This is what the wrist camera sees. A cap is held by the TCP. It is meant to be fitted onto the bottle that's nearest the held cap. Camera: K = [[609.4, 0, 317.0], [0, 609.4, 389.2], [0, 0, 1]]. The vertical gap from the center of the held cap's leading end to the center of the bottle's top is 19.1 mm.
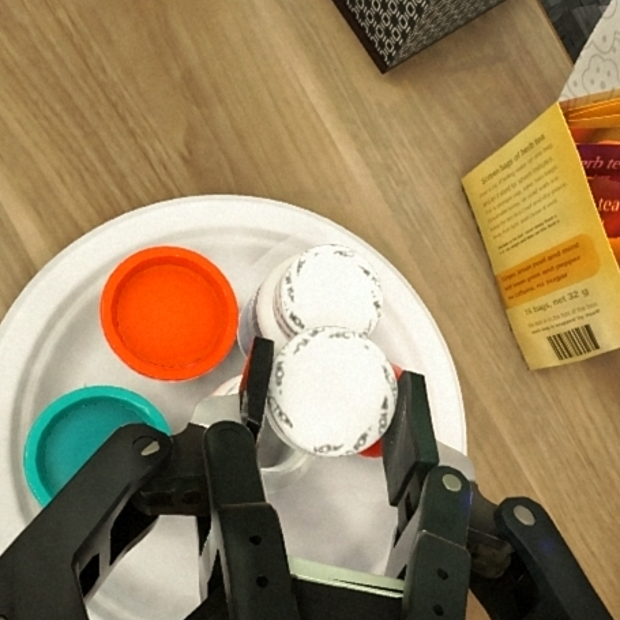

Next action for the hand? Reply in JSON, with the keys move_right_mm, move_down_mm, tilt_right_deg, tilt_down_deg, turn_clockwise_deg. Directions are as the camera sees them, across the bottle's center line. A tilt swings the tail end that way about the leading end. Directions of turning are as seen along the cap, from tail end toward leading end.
{"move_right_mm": -11.4, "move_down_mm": 9.9, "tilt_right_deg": 6, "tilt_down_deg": 2, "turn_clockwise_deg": 0}

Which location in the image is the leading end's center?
(322, 397)

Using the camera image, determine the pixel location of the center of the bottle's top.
(274, 430)

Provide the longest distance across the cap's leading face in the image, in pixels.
119

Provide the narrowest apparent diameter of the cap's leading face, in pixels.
114

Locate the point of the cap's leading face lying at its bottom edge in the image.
(323, 457)

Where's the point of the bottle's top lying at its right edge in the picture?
(317, 430)

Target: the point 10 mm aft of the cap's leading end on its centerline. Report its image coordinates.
(329, 393)

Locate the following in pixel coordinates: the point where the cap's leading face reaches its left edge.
(263, 396)

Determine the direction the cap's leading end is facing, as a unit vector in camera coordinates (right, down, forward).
[-0.19, 0.13, 0.97]

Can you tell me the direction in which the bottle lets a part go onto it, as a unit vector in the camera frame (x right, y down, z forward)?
[-0.29, 0.10, 0.95]

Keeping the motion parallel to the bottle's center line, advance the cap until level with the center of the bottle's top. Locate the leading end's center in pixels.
(306, 402)

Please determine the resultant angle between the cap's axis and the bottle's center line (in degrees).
6.4
